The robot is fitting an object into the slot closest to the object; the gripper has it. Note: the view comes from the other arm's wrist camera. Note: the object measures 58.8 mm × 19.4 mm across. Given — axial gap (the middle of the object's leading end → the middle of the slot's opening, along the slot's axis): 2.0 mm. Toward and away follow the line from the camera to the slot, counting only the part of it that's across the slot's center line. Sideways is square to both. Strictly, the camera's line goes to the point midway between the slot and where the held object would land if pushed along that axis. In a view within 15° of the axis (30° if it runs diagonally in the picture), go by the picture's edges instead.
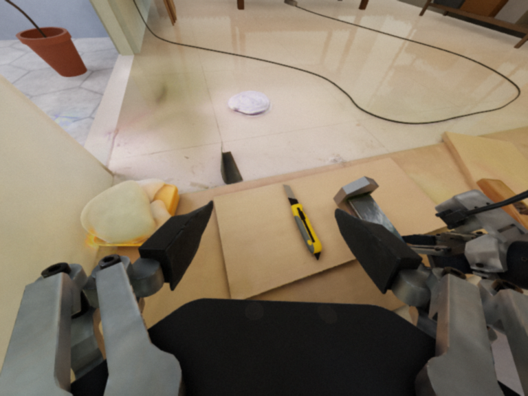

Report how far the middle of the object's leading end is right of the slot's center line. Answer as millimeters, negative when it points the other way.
-4.0
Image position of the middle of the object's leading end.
(356, 198)
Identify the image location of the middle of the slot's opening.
(357, 196)
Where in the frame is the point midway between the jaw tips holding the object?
(384, 242)
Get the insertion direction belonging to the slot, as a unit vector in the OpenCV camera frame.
[-0.29, -0.82, 0.49]
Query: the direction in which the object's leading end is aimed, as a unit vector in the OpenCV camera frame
[-0.30, -0.83, 0.48]
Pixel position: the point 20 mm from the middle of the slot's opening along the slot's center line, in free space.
(362, 203)
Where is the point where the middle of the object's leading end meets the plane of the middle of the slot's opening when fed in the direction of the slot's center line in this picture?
(356, 197)
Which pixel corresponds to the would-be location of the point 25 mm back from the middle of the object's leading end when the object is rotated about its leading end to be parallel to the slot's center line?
(363, 207)
